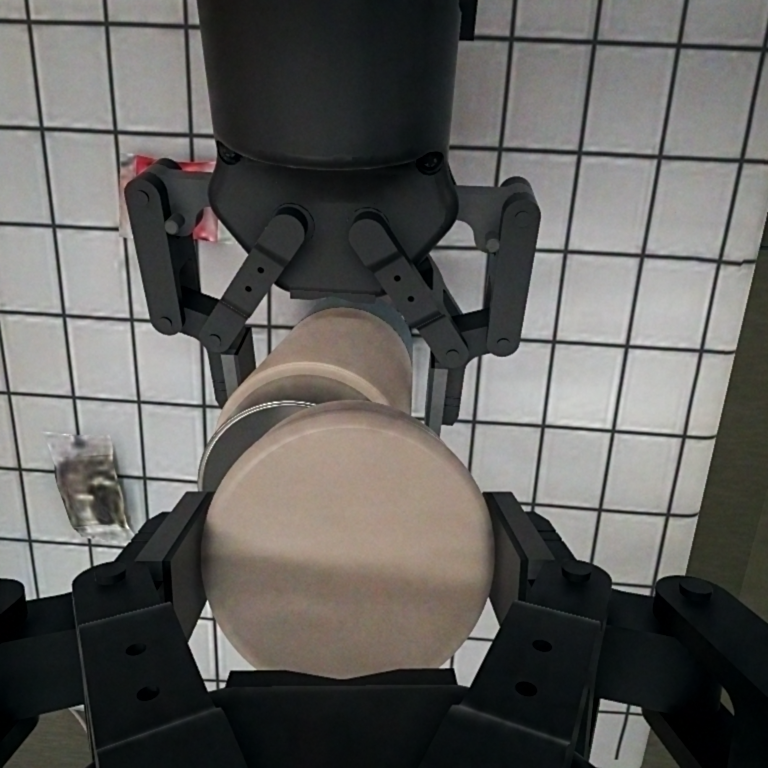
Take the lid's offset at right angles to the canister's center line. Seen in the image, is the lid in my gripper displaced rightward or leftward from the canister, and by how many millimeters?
Rightward, 16.9 mm
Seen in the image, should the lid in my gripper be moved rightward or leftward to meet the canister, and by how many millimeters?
Leftward, 16.9 mm
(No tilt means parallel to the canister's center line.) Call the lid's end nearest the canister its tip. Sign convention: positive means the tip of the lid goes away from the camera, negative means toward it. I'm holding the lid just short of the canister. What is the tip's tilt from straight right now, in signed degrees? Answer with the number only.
15
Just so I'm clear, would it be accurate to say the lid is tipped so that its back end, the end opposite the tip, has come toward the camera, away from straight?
Yes
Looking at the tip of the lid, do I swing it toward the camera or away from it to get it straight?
Toward
